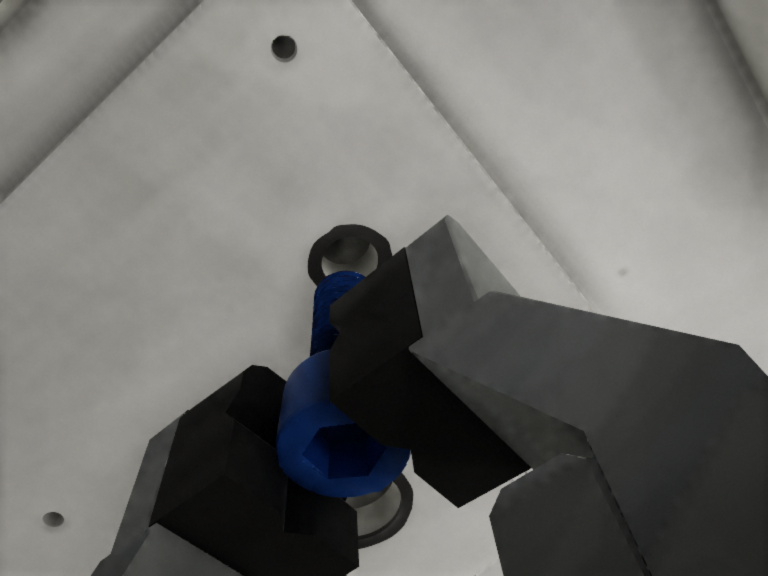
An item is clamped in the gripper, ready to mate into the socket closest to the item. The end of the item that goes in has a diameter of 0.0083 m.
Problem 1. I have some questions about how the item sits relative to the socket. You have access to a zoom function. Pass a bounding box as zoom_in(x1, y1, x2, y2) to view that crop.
zoom_in(200, 170, 480, 450)
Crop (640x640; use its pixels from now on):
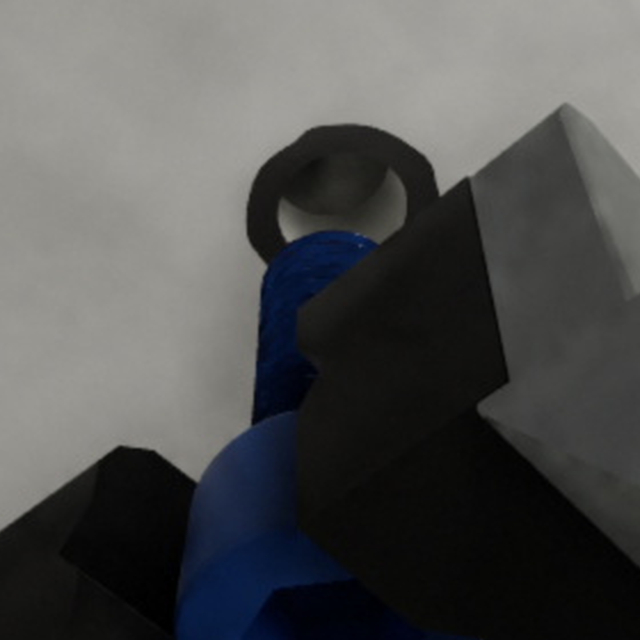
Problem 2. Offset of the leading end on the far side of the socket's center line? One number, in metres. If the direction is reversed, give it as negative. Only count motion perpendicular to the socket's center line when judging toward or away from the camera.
-0.0016
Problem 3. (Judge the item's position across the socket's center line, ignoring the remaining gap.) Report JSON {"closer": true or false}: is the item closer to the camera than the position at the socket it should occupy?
{"closer": true}
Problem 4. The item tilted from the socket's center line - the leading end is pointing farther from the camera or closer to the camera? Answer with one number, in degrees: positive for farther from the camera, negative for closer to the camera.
-3
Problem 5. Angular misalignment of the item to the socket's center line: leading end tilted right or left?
Right
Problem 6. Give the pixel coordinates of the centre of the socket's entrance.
[344, 213]
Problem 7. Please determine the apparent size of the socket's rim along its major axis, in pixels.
131 px
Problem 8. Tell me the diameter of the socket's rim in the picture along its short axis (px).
120 px
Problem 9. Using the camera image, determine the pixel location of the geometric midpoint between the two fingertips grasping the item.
[324, 434]
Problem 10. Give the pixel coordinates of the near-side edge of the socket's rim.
[329, 153]
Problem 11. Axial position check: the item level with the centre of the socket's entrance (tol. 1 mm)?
No
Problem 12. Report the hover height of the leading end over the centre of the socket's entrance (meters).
0.0135 m
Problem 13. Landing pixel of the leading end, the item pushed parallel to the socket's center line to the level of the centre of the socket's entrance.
[312, 198]
